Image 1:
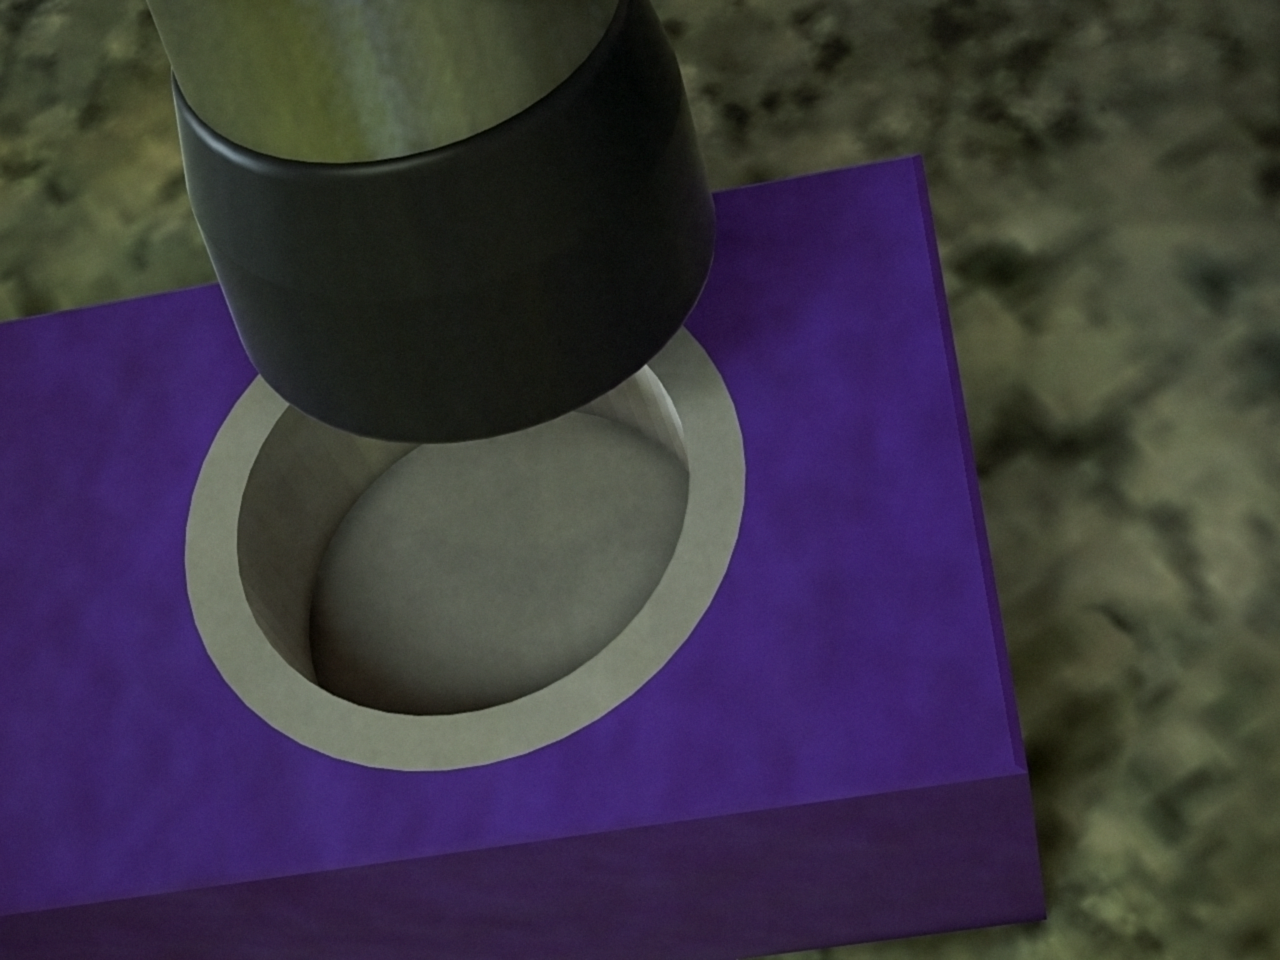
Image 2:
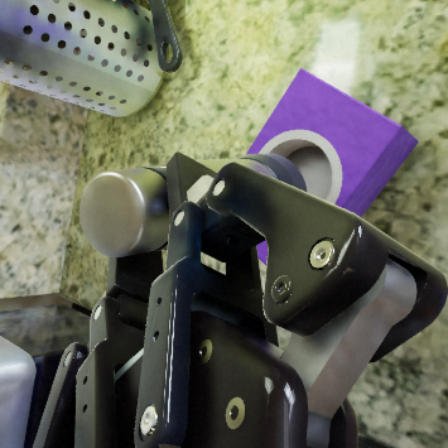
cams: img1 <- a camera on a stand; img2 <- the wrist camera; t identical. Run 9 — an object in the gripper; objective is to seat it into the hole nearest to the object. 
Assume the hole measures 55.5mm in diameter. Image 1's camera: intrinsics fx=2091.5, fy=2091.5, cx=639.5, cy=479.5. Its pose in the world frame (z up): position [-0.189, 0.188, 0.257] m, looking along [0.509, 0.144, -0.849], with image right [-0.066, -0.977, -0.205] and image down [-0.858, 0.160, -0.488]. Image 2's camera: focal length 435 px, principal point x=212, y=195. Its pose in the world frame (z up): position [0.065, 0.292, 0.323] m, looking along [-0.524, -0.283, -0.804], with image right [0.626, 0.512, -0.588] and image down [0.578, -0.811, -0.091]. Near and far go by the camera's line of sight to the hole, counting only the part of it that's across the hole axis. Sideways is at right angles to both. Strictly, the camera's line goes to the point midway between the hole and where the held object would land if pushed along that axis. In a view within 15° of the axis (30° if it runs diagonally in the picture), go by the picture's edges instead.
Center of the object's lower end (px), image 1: x=477, y=266
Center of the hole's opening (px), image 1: x=459, y=498
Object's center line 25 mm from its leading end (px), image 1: x=420, y=83
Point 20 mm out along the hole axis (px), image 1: x=408, y=412
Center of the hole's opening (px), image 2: x=293, y=178
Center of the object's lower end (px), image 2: x=267, y=194
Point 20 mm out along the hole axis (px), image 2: x=279, y=175
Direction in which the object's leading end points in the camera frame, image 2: [0.50, -0.05, 0.86]
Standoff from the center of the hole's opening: 33.6 mm
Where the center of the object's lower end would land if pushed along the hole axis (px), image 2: x=291, y=199
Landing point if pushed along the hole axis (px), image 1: x=553, y=427
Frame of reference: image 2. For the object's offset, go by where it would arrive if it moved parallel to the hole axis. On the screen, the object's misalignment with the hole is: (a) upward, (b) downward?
(b) downward
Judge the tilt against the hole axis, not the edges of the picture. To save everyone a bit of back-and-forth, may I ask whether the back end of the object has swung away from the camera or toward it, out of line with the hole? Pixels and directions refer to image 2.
Toward
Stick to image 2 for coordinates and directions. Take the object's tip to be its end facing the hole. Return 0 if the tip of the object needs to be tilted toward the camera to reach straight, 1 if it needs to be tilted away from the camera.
0
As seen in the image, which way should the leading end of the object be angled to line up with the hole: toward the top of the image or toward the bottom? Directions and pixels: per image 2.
bottom
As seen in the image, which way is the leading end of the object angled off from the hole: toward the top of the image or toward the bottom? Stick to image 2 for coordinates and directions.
top
